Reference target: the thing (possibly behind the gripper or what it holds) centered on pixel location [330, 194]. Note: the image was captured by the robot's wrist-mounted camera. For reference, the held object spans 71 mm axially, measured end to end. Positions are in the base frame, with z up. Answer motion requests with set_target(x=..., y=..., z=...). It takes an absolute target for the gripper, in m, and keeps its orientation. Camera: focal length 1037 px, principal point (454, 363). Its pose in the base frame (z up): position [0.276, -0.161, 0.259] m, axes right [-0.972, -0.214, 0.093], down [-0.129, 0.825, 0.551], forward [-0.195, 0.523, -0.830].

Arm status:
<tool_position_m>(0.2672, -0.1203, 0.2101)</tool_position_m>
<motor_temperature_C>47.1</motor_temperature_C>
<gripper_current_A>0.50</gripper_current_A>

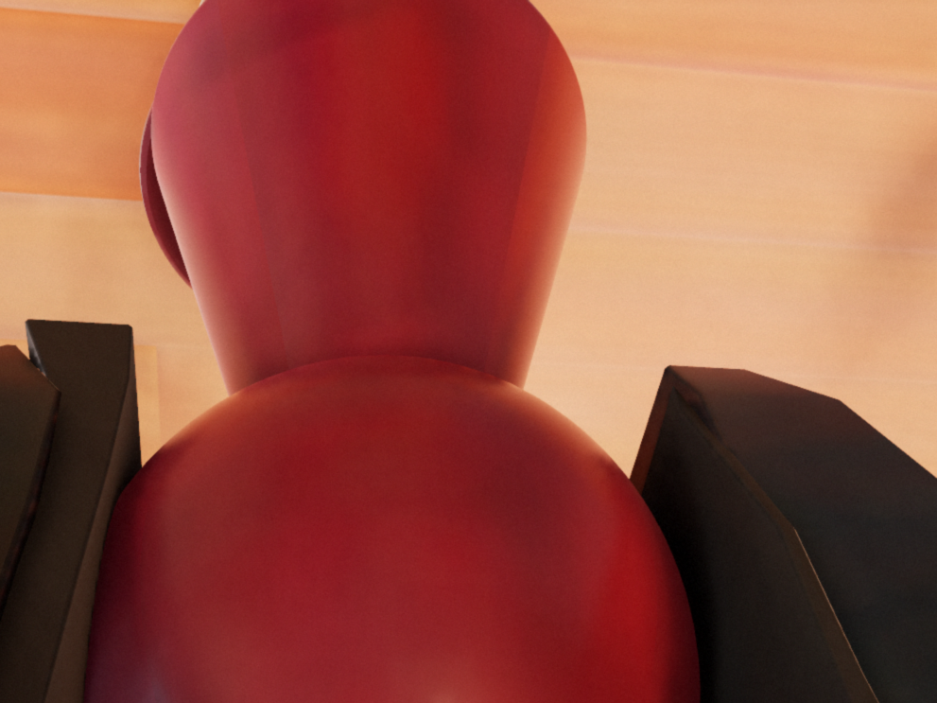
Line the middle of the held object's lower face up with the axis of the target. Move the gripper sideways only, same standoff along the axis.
set_target(x=0.2694, y=-0.1084, z=0.2101)
